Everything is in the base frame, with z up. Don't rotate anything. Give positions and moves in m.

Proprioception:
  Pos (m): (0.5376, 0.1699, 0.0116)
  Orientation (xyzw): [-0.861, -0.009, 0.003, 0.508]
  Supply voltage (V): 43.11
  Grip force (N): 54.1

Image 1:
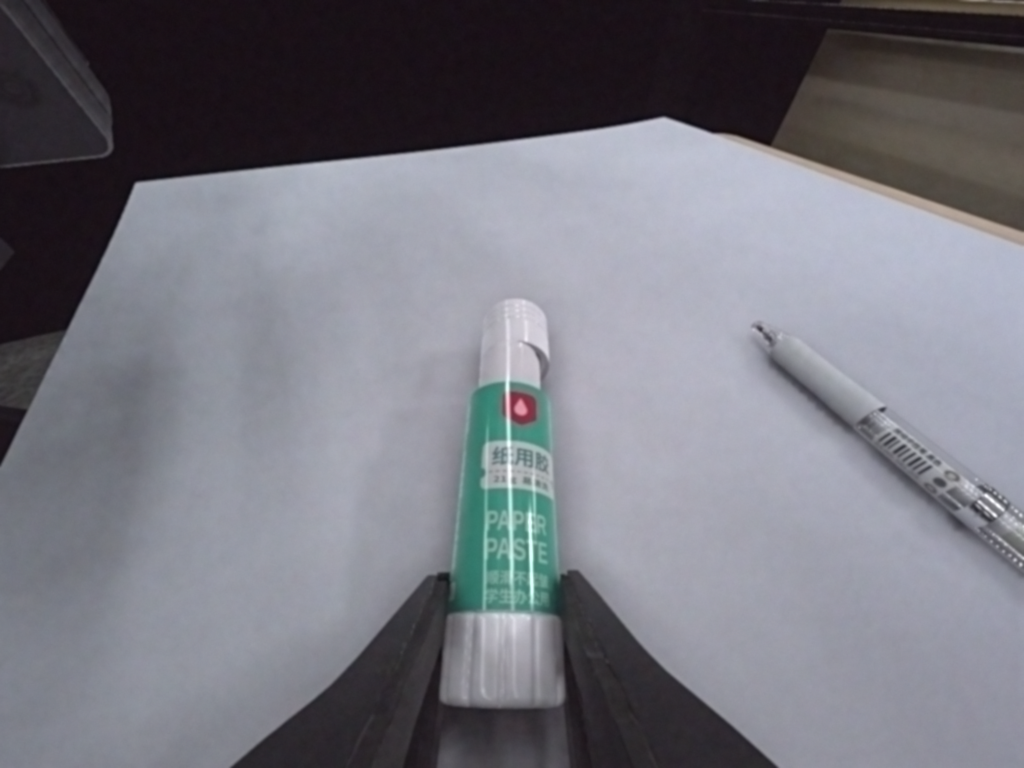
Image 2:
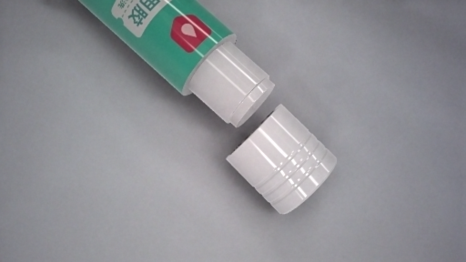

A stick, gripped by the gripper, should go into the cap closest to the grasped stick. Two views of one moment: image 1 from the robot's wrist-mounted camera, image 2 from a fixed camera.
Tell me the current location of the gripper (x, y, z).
(0.5376, 0.1699, 0.0116)
